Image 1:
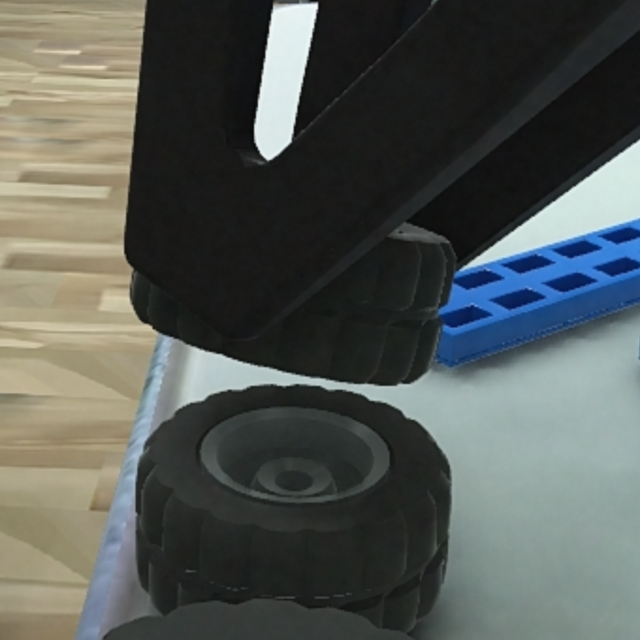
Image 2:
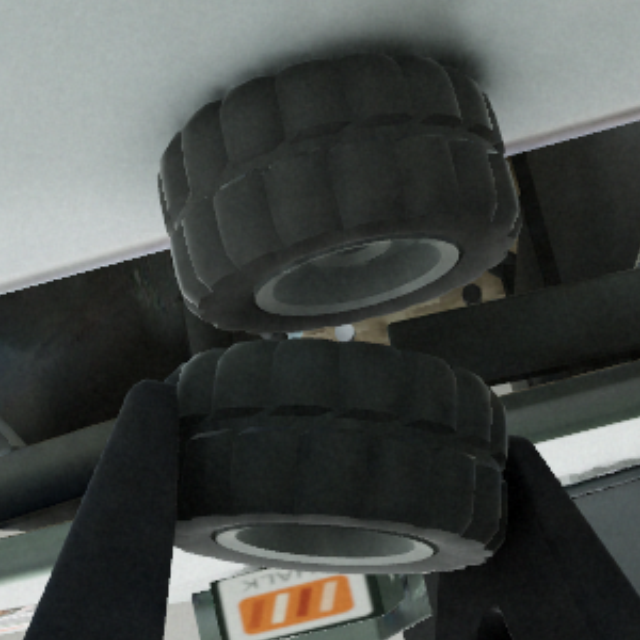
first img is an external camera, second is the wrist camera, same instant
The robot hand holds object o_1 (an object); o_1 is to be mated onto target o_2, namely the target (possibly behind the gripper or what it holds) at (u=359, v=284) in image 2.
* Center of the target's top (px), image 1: (295,448)
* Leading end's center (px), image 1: (276,345)
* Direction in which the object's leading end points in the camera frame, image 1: [-0.22, 0.98, 0.01]
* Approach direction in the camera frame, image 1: [-0.04, 0.96, 0.27]
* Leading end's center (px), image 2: (336,394)
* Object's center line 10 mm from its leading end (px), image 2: (328,505)
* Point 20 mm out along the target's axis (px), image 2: (414,507)
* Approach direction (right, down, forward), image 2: [-0.24, -0.96, 0.16]
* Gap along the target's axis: 8.5 mm
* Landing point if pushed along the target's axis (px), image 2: (314,303)
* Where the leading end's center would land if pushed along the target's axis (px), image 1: (273,424)
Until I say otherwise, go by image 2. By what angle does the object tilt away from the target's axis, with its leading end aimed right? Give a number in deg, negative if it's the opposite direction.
16
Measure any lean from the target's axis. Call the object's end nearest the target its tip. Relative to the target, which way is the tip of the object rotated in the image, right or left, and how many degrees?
Right, 16 degrees
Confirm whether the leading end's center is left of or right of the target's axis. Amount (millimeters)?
Left, 4.3 mm
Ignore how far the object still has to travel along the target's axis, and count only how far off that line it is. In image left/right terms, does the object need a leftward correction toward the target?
No
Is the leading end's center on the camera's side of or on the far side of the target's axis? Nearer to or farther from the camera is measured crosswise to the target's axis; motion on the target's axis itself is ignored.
Far side
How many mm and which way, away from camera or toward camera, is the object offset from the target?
2.7 mm away from the camera.
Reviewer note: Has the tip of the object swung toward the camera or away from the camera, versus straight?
The tip has swung 9° away from the camera.
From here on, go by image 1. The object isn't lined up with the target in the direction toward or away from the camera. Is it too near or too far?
Too far
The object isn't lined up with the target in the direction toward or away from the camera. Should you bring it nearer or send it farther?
Nearer
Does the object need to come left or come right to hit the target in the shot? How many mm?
Right, 2.2 mm
